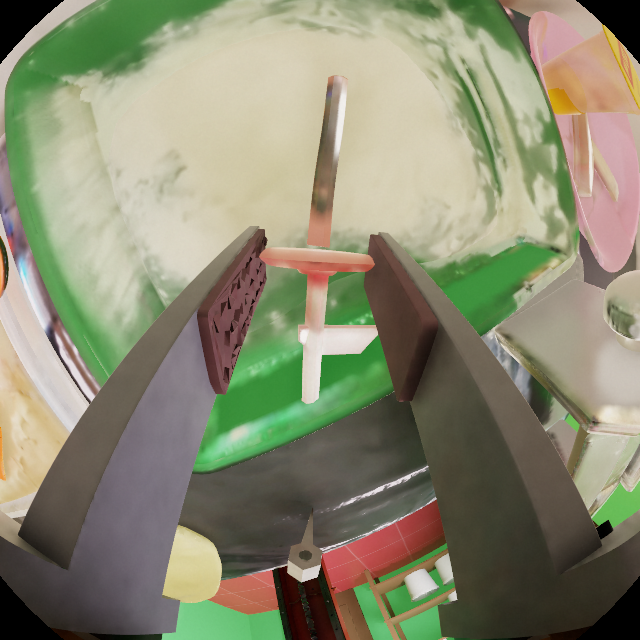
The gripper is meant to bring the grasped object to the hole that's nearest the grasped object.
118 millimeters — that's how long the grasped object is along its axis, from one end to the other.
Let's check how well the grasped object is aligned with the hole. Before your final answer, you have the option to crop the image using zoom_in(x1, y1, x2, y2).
zoom_in(120, 270, 490, 640)
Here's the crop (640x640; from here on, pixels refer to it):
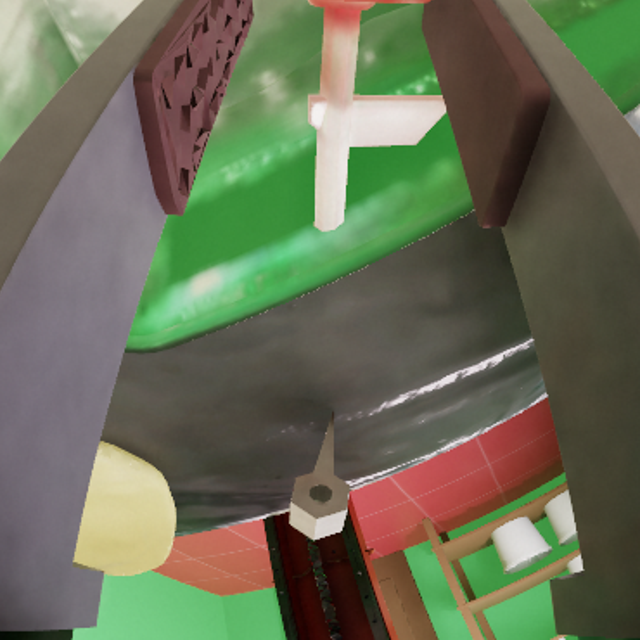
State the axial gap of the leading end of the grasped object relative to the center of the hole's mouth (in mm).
117.6 mm
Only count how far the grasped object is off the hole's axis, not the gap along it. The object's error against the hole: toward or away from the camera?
Away
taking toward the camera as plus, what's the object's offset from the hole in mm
-4.7 mm
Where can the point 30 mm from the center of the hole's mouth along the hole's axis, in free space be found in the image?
[326, 454]
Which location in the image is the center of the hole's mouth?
[320, 493]
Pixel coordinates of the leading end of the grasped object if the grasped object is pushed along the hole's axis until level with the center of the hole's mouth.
[305, 481]
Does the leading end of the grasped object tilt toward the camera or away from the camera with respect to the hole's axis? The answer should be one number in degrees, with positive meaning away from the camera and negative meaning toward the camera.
1
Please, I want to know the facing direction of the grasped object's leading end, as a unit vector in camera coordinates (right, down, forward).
[-0.08, 0.96, 0.28]
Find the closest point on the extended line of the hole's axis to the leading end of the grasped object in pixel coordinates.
[354, 239]
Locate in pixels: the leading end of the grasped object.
[328, 225]
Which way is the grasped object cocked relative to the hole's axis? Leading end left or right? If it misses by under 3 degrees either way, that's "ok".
ok
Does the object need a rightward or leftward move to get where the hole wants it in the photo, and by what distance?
Rightward, 5.9 mm
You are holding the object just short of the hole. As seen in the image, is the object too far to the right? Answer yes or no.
No
